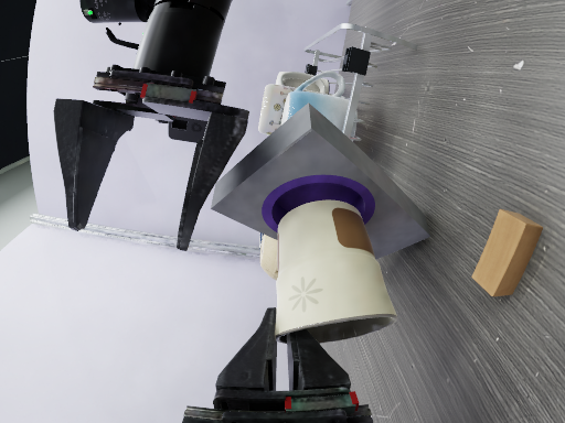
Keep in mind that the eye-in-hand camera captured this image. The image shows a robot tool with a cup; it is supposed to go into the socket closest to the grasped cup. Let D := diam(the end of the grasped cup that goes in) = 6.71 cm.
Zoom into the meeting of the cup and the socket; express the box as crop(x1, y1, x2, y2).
crop(210, 150, 430, 370)
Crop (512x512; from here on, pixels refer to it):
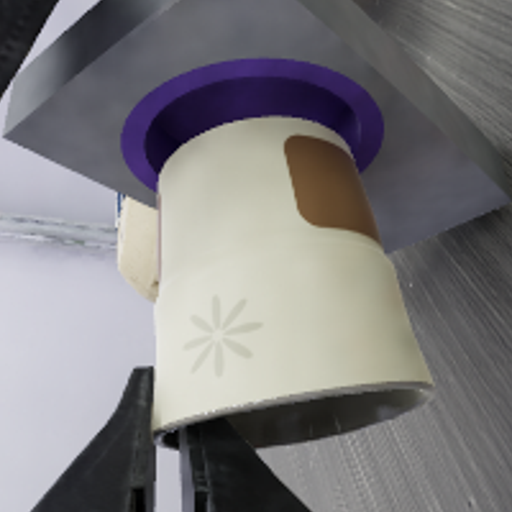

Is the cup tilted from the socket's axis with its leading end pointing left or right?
Left

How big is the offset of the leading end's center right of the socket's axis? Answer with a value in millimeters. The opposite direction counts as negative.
+0.4

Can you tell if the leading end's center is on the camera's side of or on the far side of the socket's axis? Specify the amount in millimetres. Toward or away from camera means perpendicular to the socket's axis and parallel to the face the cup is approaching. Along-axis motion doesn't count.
Far side, 6.3 mm

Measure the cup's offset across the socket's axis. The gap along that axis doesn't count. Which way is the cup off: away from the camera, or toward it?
away

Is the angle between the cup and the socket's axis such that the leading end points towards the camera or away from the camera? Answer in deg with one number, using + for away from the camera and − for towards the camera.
+1

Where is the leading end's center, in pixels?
(256, 173)

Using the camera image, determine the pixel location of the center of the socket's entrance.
(253, 148)

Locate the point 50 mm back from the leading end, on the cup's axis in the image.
(277, 315)

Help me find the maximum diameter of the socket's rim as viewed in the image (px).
217 px

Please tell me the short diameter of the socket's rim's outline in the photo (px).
125 px

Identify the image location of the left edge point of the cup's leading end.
(162, 185)

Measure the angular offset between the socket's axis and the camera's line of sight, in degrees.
55°

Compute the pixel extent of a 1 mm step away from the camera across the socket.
1.7

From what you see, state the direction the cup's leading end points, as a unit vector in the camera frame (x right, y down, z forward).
[-0.06, -0.80, 0.60]

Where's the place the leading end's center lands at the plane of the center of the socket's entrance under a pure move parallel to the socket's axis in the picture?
(255, 158)
